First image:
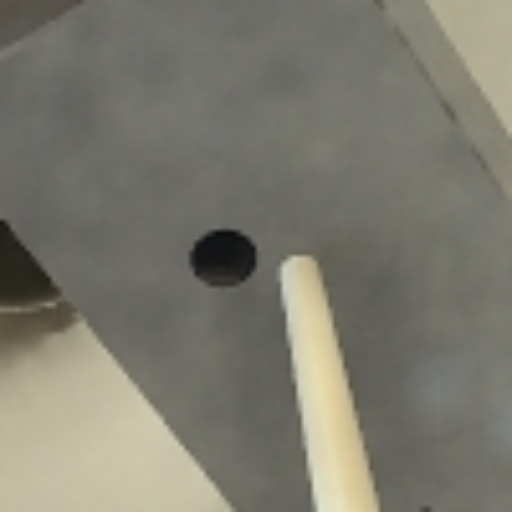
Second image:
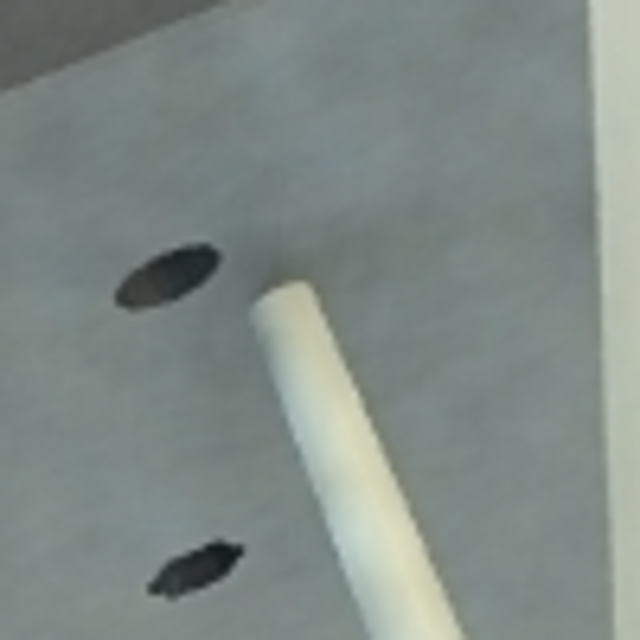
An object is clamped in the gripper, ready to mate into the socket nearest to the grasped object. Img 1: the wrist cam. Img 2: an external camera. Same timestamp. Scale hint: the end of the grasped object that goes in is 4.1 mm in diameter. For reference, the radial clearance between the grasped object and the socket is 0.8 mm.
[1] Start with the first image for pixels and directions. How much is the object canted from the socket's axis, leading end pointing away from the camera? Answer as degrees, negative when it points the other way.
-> -8
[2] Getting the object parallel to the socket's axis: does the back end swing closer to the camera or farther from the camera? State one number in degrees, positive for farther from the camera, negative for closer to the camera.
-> -8
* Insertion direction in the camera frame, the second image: [-0.39, -0.83, 0.39]
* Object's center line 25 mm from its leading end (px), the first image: (339, 469)
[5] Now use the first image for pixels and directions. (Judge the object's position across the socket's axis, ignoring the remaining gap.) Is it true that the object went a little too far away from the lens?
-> Yes
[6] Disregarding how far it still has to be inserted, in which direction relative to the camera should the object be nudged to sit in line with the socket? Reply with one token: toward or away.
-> toward
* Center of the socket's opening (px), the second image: (167, 277)
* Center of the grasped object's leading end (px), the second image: (276, 293)
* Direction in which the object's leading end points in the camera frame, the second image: [-0.36, -0.89, 0.27]
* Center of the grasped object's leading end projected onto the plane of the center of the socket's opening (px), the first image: (297, 259)
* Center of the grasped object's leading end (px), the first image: (298, 268)
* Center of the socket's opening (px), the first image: (223, 258)
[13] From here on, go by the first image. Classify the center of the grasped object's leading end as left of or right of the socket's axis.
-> Right
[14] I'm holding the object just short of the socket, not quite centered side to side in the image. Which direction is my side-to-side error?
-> Rightward.
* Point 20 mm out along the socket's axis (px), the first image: (240, 388)
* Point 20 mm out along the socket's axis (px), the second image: (329, 618)
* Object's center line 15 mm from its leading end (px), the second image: (387, 565)
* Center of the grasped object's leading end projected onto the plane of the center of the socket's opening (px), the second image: (265, 270)
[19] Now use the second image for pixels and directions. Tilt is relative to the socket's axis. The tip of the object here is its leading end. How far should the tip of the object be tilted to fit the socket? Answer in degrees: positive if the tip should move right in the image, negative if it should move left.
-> -3°
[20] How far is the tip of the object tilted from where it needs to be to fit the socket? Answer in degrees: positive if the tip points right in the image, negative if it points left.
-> +3°
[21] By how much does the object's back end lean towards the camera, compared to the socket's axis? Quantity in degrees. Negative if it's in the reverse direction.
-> -7
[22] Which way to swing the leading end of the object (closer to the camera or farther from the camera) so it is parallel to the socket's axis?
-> Farther
